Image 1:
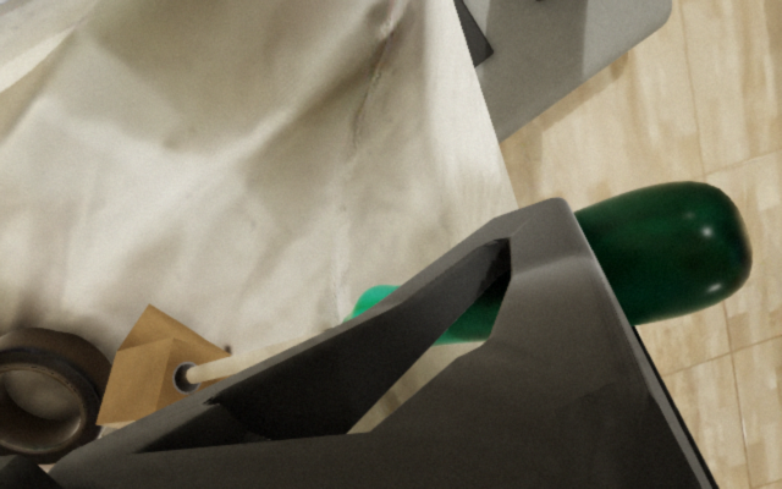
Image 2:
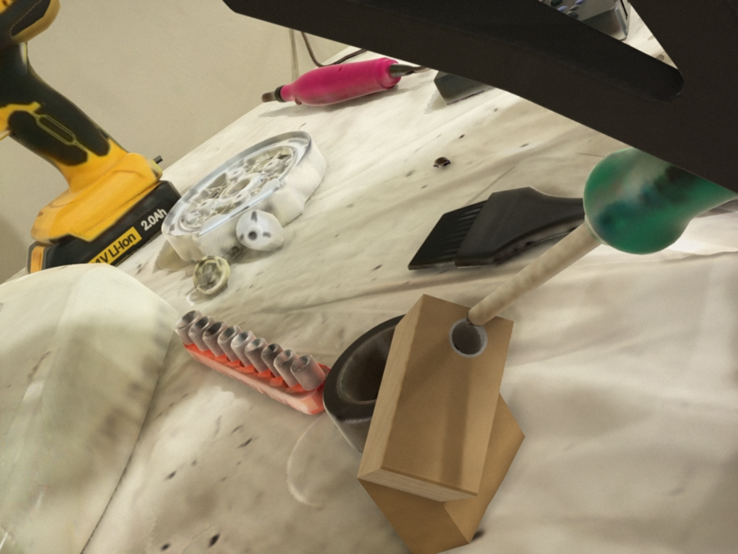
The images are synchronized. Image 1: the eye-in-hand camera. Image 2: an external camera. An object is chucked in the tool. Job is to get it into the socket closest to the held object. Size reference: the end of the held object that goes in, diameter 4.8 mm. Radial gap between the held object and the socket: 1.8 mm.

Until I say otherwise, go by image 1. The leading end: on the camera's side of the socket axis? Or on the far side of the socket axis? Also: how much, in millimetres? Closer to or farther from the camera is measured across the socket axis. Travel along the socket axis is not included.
3.4 mm to the camera's side

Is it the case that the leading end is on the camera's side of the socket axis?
Yes

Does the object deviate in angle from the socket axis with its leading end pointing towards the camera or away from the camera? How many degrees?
0°

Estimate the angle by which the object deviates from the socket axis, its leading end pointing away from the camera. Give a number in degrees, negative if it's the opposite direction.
0

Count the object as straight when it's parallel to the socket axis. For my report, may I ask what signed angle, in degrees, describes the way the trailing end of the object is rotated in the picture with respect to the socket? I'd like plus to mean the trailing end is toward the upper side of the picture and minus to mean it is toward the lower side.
+3°

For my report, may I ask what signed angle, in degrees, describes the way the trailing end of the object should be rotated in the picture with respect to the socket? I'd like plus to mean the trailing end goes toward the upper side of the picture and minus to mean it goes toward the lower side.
-3°
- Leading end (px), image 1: (180, 378)
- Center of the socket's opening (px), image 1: (187, 377)
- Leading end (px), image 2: (468, 322)
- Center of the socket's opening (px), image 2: (468, 337)
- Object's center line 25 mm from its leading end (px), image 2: (505, 296)
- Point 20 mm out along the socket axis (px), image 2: (492, 318)
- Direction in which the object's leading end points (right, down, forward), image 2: [-0.21, 0.28, 0.94]
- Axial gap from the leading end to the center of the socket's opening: 1.8 mm
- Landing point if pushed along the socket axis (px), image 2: (466, 324)
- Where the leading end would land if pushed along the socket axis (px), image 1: (177, 379)

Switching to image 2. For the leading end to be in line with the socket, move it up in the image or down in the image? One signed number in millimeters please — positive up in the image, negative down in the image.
-3.4
